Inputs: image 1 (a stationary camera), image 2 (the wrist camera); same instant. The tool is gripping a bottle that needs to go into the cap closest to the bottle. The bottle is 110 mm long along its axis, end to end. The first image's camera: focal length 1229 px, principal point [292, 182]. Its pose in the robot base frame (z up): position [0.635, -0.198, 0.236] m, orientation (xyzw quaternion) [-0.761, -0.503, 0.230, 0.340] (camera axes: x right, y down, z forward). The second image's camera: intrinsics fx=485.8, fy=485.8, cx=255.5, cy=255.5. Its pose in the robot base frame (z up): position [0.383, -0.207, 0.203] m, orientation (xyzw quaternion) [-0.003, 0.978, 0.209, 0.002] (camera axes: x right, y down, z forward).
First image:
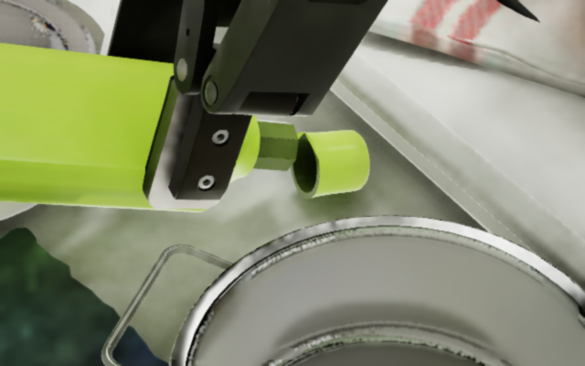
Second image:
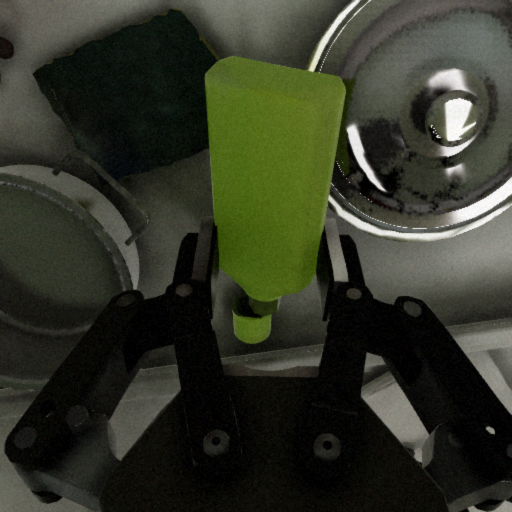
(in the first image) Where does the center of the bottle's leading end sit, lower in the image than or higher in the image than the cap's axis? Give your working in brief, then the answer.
Leading end at [285, 146], cap at [304, 165]
Gap along the axis ≈ 4.3 mm
Pushed straight in, it lands at [298, 145]
Its miss has a component of 20.8 px up in the image
Scale that way ≈ 3.43 px/mm
Offset = 20.8 / 3.43 = 6.1 mm
Final answer: Higher
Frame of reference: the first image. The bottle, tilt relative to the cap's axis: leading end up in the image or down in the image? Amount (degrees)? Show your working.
Leading end at [285, 146]
50 mm back along its center line: [127, 132]
If it were straight, that would be at [120, 162]
The difference has a component of 29.0 px up in the image
At about 3.67 px/mm, that's 29.0 / 3.67 = 7.9 mm
Its tail end leans asin(7.9 / 50) = 9° that way, so its leading end points down in the image
Final answer: Down, 9°
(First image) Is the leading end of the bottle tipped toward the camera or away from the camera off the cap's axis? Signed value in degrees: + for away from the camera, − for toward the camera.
6
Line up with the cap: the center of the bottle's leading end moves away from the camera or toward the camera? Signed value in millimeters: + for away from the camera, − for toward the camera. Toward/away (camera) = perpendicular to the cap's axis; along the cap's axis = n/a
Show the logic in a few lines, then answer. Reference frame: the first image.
The first image: leading end at [285, 146], cap at [304, 165]
The second image: leading end at [264, 303], cap at [252, 305]
Let g be the gap along the axis, d the offset away from the first image's camera, and s the offset downward in the first image
s ≈ -6.1 mm
In the first image it looks 4.9 mm out along the axis: 0.9 g + 0.43 d = 4.9
In the second image it looks 5.7 mm across the axis (right is positive): 0.79 d - 0.62 s = 5.7
Solving: g = 4.3 mm, d = 2.4 mm
Final answer: -2.4
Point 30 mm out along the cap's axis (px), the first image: [208, 175]
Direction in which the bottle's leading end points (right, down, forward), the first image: [0.86, 0.06, 0.51]
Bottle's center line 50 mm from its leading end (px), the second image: [268, 225]
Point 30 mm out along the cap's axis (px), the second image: [252, 254]
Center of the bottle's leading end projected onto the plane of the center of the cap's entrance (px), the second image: [264, 310]
